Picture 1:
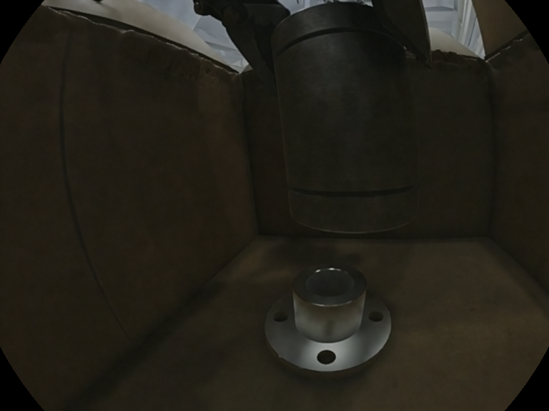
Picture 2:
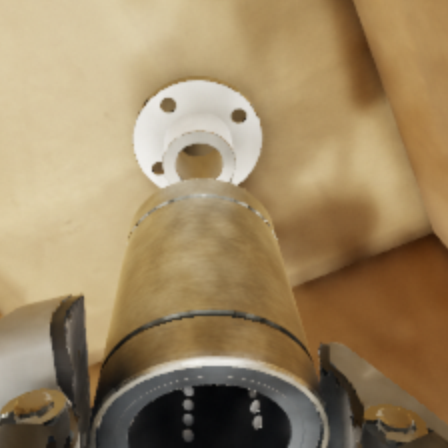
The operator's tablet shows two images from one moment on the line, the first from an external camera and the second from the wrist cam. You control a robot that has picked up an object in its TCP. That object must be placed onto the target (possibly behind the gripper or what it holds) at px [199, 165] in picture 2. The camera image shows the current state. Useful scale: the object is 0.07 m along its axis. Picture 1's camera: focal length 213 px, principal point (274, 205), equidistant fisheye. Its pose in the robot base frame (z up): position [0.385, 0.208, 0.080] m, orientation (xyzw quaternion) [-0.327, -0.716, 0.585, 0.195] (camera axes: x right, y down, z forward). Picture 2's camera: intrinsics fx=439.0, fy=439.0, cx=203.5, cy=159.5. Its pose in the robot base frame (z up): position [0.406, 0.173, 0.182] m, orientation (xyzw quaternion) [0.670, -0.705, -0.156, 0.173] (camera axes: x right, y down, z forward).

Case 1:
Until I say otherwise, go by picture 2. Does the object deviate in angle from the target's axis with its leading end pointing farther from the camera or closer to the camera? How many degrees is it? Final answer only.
0°
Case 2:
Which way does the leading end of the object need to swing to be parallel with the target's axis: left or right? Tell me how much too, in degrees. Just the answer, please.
0°
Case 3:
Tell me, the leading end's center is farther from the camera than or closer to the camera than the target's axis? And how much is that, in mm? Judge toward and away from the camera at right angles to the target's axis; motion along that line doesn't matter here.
Farther, 18 mm
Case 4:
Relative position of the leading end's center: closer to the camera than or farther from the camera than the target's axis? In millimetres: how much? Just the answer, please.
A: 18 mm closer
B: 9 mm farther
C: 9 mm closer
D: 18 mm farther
D
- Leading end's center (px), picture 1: (354, 208)
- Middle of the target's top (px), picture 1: (329, 281)
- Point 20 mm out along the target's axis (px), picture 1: (329, 232)
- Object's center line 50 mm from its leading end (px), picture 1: (343, 81)
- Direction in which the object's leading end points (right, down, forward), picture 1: [0.11, 0.96, 0.25]
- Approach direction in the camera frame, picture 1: [0.10, 0.97, 0.24]
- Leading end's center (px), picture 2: (201, 240)
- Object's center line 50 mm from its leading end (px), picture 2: (206, 362)
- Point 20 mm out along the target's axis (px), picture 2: (200, 192)
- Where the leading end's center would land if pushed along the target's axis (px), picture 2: (199, 204)
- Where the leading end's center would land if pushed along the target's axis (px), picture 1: (352, 261)
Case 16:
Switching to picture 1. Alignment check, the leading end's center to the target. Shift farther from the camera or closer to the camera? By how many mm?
Closer, 15 mm
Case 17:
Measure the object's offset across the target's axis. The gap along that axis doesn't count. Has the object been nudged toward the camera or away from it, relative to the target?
Away from it
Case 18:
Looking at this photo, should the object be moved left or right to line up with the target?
It should be moved left.
